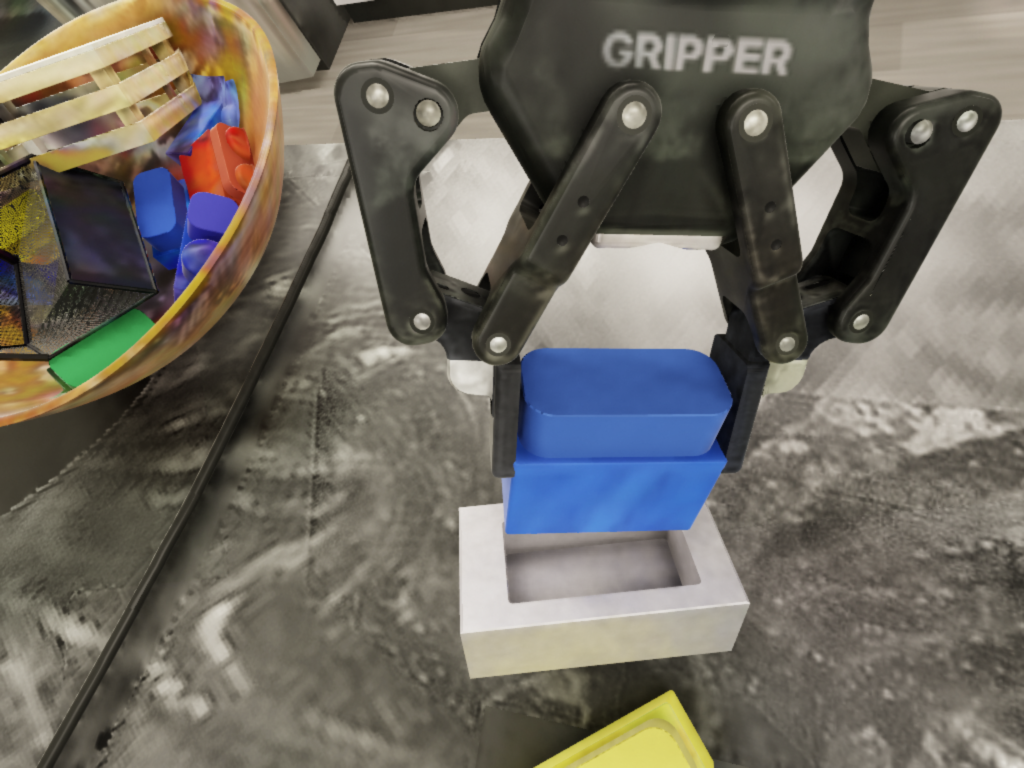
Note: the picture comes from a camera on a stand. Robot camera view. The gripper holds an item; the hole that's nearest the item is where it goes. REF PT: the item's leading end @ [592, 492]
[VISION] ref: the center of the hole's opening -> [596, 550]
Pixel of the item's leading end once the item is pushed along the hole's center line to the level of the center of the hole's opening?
[590, 525]
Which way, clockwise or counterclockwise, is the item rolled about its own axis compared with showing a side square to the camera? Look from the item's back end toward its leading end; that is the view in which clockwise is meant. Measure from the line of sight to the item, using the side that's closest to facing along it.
Counterclockwise
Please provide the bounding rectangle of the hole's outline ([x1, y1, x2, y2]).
[501, 504, 702, 604]
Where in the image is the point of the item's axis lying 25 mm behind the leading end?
[605, 447]
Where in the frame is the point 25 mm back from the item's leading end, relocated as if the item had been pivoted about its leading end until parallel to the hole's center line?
[594, 442]
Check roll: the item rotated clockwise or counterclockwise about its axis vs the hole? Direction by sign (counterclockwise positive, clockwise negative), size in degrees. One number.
-1
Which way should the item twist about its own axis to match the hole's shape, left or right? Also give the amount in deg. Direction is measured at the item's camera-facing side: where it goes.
Right, 1 degree
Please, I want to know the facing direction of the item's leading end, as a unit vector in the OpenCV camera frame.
[-0.07, 0.70, 0.71]
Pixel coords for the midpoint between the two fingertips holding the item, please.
[608, 470]
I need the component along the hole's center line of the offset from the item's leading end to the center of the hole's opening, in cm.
1.87 cm
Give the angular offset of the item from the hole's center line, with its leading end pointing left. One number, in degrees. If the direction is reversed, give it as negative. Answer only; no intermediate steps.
8
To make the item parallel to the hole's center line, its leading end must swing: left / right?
Right
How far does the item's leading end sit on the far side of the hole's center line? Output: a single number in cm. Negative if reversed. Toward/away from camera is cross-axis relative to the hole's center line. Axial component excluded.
1.07
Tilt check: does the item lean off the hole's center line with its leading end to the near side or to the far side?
Far side
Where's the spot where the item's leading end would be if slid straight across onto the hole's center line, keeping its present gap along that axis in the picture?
[598, 518]
